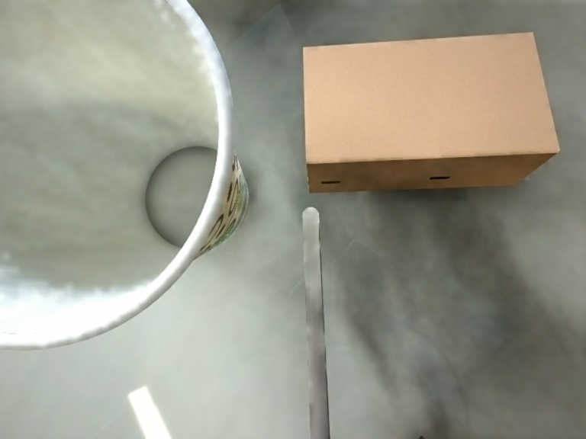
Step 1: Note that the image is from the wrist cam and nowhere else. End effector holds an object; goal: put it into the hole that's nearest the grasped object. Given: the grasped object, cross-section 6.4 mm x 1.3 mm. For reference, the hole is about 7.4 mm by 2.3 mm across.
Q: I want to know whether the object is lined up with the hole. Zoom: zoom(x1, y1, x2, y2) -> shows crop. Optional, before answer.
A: zoom(250, 150, 380, 280)
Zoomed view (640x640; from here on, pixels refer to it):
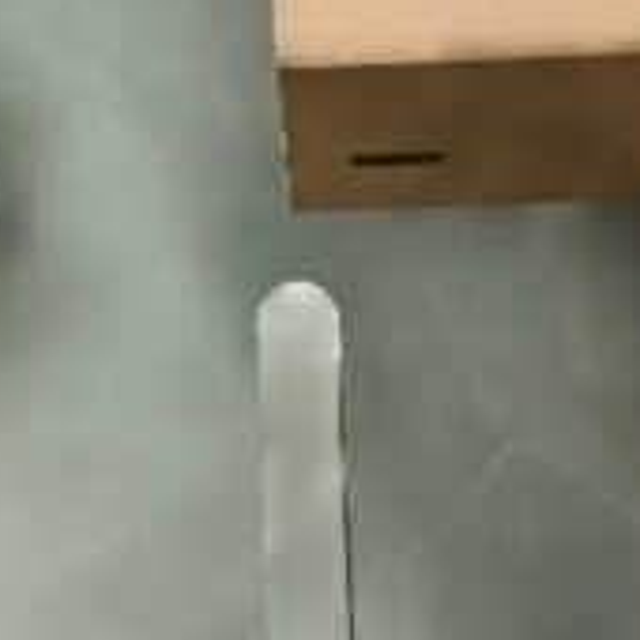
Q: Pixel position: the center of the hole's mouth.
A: x=396, y=159
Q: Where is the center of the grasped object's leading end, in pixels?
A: x=295, y=283
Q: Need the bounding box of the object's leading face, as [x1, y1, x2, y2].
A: [259, 276, 332, 290]
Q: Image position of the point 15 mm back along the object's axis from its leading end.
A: x=304, y=471
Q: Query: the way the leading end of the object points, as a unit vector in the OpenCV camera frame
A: [-0.03, -0.96, 0.29]
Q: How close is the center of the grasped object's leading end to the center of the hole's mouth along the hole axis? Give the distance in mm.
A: 10 mm
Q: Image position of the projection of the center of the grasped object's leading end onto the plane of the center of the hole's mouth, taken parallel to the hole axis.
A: x=292, y=164
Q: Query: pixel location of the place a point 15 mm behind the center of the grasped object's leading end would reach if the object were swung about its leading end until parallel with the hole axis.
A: x=301, y=472
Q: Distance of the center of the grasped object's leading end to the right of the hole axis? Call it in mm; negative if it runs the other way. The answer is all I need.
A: -8
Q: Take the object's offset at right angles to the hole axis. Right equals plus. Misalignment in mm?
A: -8 mm
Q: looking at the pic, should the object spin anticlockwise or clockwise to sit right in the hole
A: clockwise
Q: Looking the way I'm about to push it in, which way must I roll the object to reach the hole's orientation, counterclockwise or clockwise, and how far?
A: Clockwise, 16°.
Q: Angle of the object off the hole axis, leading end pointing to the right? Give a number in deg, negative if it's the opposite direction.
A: -1
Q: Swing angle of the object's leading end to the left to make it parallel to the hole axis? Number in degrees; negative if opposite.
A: -1
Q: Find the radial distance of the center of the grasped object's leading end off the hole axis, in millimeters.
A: 8
